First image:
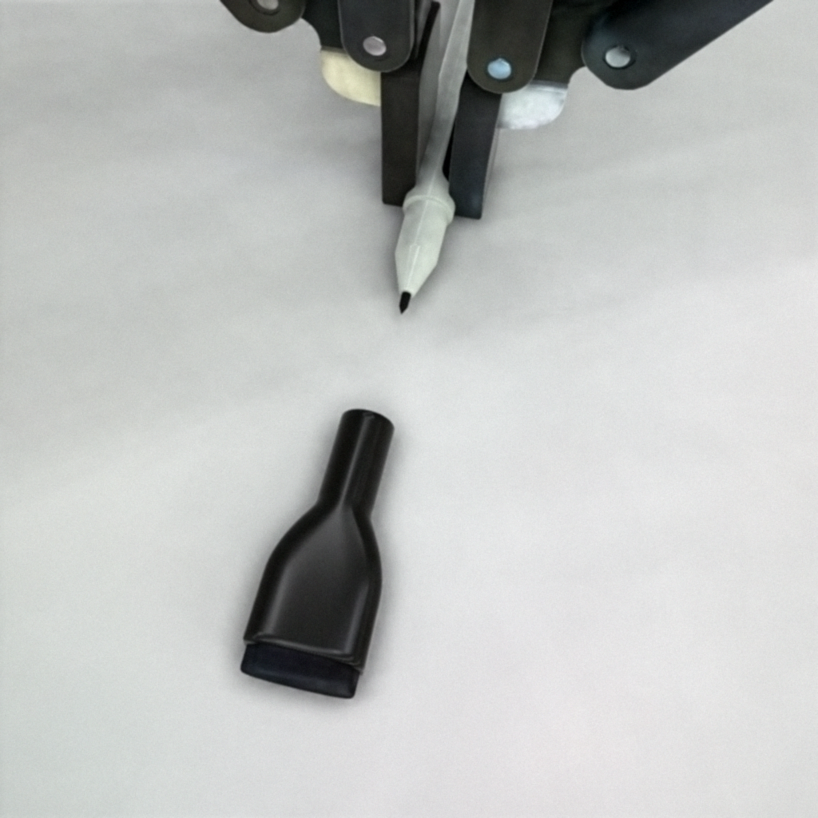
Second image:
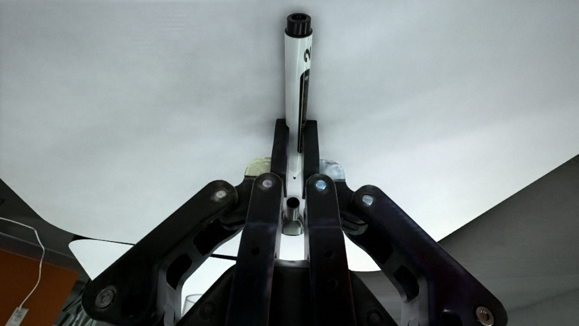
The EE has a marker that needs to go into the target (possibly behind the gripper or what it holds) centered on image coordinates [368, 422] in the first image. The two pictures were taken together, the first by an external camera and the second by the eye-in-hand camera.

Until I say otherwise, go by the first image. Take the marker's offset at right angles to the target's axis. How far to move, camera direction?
2 mm toward the camera.
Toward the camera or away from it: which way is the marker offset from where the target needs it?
Away
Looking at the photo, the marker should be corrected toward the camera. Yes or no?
Yes
